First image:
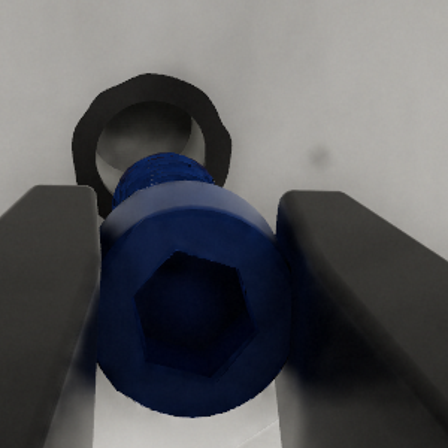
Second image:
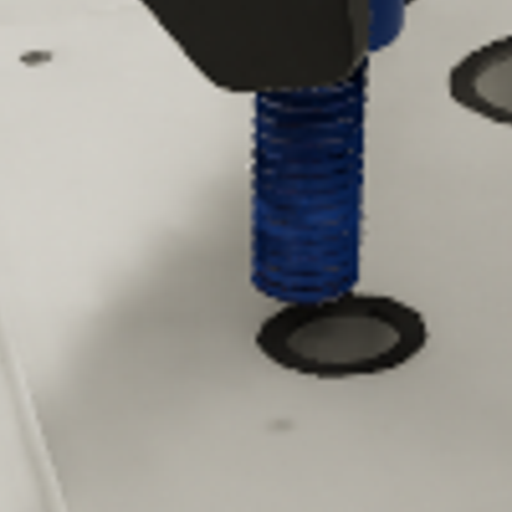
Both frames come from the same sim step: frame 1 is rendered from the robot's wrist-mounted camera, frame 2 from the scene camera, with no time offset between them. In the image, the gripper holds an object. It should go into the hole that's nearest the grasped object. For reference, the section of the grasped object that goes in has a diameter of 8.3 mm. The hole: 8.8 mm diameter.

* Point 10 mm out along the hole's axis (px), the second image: [336, 217]
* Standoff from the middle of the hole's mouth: 4.6 mm
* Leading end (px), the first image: [165, 204]
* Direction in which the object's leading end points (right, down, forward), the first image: [-0.06, -0.03, 1.00]
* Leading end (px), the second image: [305, 281]
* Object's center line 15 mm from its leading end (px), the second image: [312, 98]
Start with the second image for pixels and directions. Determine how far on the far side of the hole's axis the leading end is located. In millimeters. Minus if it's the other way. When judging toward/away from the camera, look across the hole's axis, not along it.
0.2
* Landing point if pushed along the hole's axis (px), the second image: [308, 334]
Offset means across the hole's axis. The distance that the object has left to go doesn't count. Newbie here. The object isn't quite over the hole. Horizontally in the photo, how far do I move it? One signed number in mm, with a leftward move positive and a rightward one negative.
-2.6 mm
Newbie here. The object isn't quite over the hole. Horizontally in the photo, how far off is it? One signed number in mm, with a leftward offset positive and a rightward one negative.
+2.6 mm
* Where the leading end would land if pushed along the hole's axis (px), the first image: [159, 186]
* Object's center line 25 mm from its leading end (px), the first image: [191, 295]
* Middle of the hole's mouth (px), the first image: [151, 155]
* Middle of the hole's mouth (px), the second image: [343, 333]
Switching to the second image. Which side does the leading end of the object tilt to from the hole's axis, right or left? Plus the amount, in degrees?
Left, 5 deg
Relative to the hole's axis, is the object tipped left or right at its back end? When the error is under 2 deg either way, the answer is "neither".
Right
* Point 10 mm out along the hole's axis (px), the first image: [164, 192]
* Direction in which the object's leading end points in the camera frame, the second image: [-0.04, 0.83, 0.56]
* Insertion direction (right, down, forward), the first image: [-0.10, -0.11, 0.99]
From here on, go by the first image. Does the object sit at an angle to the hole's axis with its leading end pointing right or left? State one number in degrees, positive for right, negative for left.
1
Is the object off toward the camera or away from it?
away
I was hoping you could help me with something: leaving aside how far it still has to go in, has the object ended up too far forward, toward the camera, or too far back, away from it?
back
